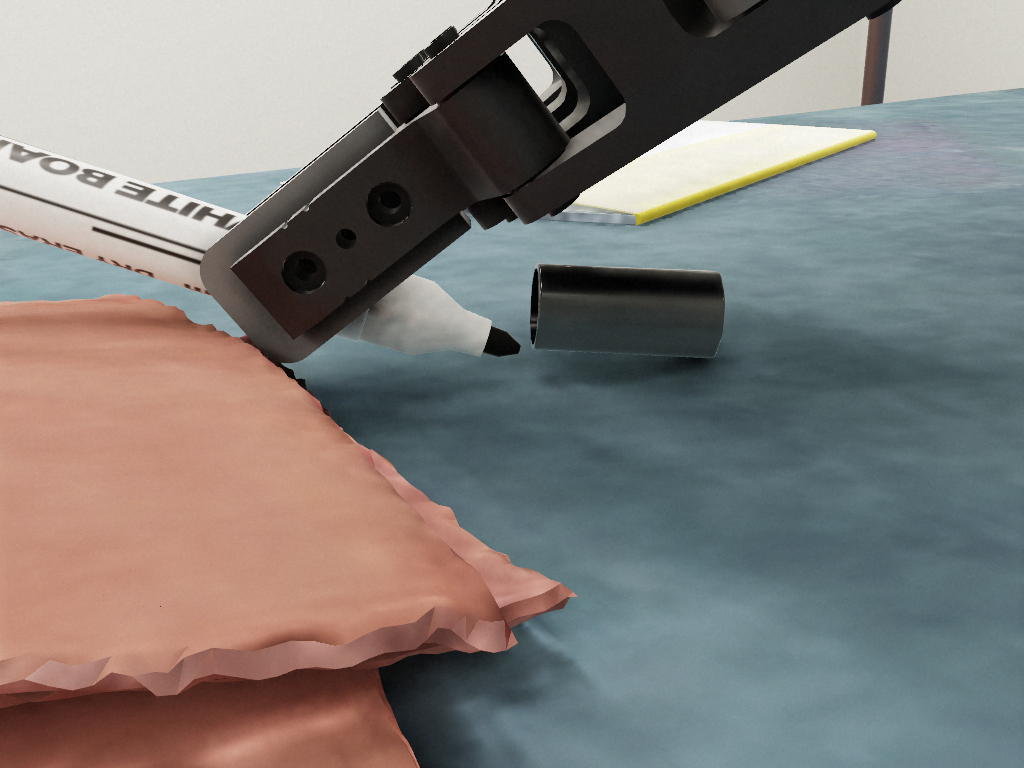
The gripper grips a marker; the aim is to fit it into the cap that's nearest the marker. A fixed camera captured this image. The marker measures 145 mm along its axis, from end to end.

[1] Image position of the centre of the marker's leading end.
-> x=519, y=349

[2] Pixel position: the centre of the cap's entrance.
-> x=534, y=306

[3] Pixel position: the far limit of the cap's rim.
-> x=530, y=307

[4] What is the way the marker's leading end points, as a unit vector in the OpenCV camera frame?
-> [0.94, 0.30, 0.14]

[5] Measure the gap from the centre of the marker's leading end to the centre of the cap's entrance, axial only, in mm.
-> 3

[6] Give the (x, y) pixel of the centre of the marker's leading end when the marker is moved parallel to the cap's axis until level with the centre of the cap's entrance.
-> x=533, y=350

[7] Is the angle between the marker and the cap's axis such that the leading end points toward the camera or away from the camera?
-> away

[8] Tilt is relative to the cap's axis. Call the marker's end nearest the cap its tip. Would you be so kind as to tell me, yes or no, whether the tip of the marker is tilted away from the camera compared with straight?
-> Yes

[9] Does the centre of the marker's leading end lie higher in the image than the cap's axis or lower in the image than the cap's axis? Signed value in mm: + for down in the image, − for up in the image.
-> 7

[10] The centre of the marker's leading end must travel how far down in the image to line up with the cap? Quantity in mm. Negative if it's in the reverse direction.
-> -7

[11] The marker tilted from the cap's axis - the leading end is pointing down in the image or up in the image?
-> down

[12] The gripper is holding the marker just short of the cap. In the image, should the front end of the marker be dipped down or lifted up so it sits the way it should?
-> up
